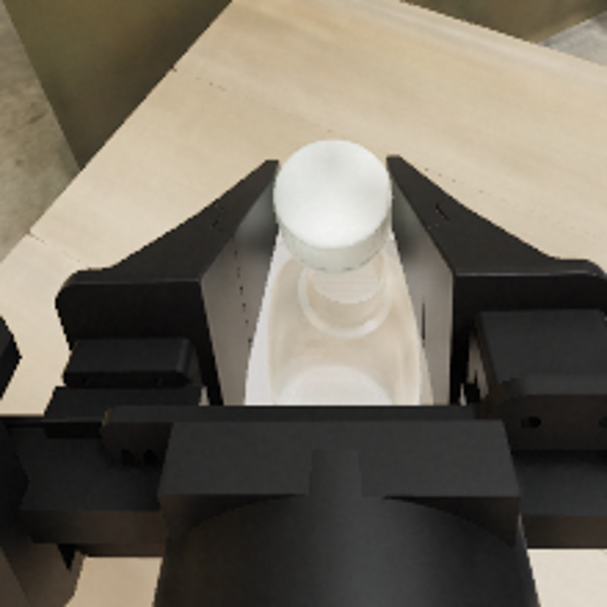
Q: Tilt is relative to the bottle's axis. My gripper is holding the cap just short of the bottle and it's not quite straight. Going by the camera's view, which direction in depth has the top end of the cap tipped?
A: Toward the camera
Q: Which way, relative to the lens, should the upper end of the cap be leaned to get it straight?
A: Away from the lens
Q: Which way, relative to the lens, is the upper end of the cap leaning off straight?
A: Toward the lens
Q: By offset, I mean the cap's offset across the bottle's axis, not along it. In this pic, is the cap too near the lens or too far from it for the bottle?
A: Too far
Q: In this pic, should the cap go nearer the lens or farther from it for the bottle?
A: Nearer
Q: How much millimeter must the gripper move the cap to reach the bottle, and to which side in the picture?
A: 4 mm to the right
